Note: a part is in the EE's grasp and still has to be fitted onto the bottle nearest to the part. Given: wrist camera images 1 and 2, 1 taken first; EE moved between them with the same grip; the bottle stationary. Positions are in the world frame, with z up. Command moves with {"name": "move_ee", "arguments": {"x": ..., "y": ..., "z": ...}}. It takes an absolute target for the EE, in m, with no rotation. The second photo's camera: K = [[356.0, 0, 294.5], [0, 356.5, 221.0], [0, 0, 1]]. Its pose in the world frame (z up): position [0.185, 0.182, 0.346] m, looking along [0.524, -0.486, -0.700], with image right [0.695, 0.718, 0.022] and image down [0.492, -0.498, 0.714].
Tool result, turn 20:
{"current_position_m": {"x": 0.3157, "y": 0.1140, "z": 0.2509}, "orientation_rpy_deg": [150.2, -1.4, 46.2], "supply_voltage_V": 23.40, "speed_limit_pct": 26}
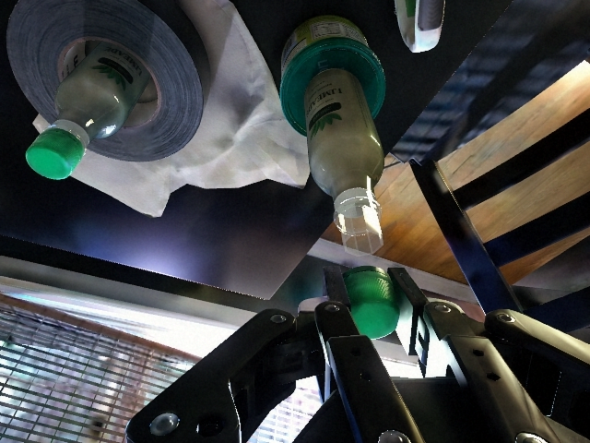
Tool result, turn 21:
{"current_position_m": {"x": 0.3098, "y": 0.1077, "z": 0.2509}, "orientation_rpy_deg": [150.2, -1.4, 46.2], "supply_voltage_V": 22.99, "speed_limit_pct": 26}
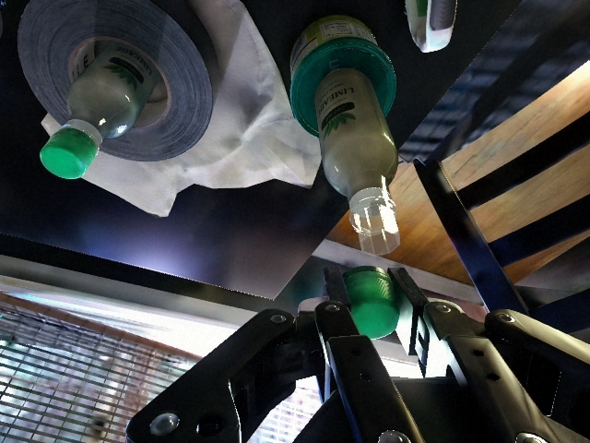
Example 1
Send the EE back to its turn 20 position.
{"name": "move_ee", "arguments": {"x": 0.3157, "y": 0.1140, "z": 0.2509}}

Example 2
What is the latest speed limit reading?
26%
